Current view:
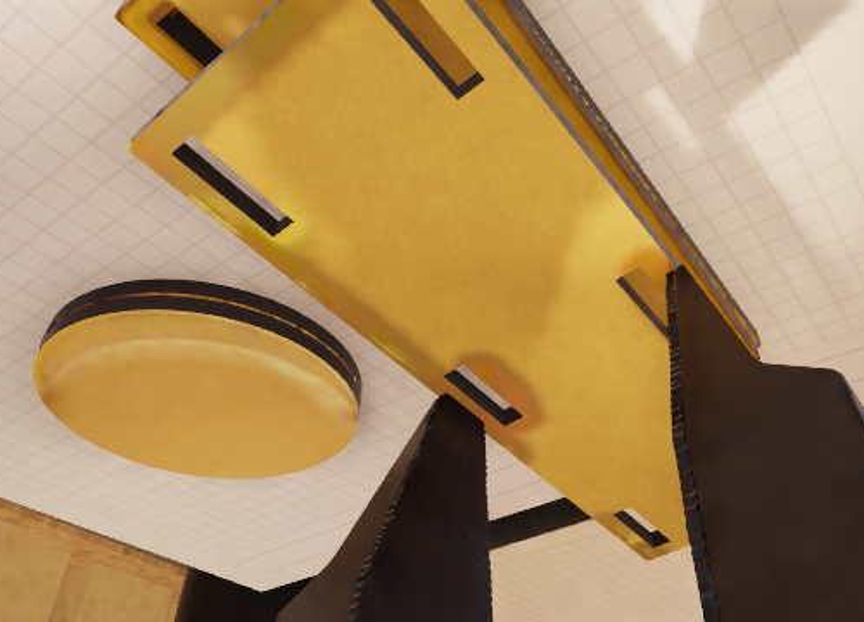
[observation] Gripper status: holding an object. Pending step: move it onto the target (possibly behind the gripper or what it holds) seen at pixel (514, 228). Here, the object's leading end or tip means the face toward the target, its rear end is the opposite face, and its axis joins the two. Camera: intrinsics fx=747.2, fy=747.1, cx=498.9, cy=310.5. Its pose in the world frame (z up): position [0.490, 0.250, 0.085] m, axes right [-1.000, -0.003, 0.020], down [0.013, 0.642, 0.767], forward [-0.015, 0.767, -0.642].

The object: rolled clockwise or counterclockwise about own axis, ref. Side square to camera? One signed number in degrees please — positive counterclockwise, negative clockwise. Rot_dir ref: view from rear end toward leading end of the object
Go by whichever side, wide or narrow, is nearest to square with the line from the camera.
30
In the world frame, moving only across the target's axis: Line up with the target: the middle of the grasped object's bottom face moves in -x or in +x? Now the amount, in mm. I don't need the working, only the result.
+x, 6 mm
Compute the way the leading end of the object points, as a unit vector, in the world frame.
[0.00, 0.13, -0.99]
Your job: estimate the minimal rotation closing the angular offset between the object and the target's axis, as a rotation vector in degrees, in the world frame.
[-8, 0, 0]
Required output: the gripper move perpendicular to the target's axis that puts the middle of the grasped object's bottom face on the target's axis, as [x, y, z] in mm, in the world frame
[5.9, -3.9, 0.0]
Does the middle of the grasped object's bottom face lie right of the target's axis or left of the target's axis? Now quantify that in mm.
right, 6 mm
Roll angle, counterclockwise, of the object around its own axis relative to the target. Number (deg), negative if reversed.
3
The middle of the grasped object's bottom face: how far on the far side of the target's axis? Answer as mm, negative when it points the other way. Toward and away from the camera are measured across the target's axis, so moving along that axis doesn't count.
4
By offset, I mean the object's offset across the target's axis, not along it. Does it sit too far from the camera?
Yes.
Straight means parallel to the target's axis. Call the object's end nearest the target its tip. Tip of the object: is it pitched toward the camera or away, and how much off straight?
Away, 8°
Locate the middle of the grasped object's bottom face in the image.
(563, 337)
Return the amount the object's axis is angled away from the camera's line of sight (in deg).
45°
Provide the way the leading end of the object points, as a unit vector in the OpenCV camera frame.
[-0.02, -0.67, 0.74]
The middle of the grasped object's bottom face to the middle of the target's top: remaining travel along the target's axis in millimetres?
16 mm
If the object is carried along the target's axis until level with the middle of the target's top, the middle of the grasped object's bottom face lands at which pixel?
(555, 248)
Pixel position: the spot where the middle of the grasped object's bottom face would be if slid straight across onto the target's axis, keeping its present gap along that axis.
(518, 319)
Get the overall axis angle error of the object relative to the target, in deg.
8°
